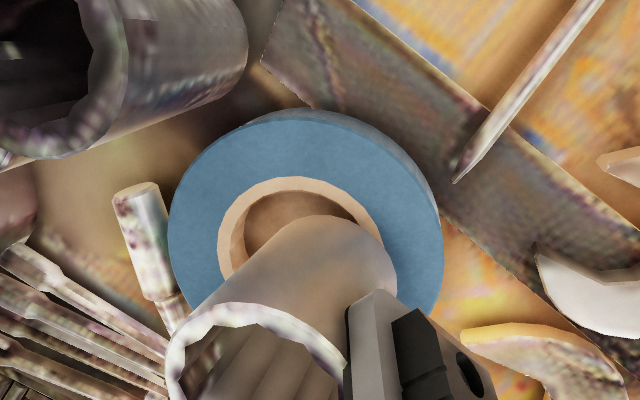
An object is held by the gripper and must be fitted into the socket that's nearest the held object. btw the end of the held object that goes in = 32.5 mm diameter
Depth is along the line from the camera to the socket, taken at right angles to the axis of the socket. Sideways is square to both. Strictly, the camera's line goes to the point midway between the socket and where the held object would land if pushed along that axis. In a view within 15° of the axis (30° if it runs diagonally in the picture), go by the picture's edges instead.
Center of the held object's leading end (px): (327, 279)
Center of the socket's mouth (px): (298, 259)
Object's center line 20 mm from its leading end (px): (300, 327)
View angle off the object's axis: 32°
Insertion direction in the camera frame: [0.17, -0.32, 0.93]
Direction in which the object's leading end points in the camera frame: [0.28, -0.32, 0.91]
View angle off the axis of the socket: 29°
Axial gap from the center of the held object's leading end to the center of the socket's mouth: 0.004 m
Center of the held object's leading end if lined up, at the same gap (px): (295, 266)
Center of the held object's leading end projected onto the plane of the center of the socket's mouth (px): (330, 272)

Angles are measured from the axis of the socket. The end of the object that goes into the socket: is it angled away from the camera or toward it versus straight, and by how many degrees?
Toward the camera, 3°

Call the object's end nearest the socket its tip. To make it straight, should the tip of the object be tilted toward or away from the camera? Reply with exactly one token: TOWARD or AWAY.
AWAY
